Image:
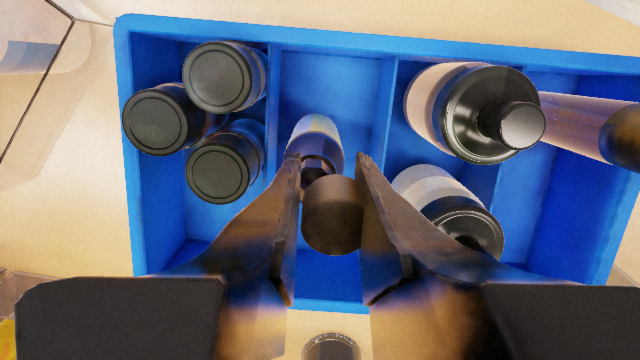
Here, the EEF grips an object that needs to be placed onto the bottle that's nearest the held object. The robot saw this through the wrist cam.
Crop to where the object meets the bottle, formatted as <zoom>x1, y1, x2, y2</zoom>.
<zoom>280, 150, 430, 300</zoom>
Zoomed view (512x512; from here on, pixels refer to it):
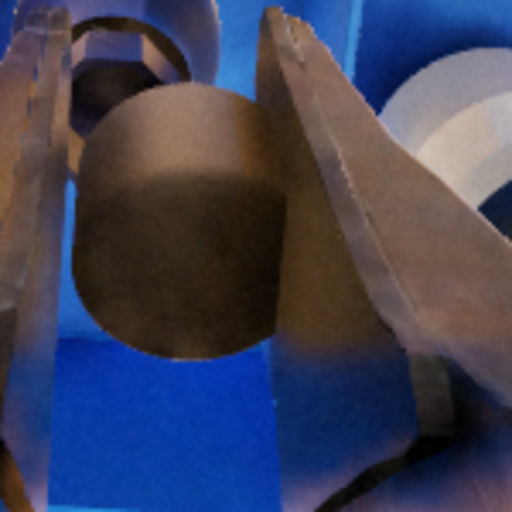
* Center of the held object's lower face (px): (187, 177)
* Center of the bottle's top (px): (110, 126)
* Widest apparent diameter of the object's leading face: 220 px
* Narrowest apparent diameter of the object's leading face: 182 px
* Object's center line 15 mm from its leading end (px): (192, 251)
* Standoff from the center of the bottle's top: 23.7 mm
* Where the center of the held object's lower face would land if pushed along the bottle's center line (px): (180, 117)
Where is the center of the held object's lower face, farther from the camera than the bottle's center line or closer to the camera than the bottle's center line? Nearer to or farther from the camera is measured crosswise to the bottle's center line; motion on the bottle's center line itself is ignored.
Closer
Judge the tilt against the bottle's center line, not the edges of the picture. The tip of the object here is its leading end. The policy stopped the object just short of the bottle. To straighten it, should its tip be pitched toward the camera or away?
Its tip should be pitched away from the camera.
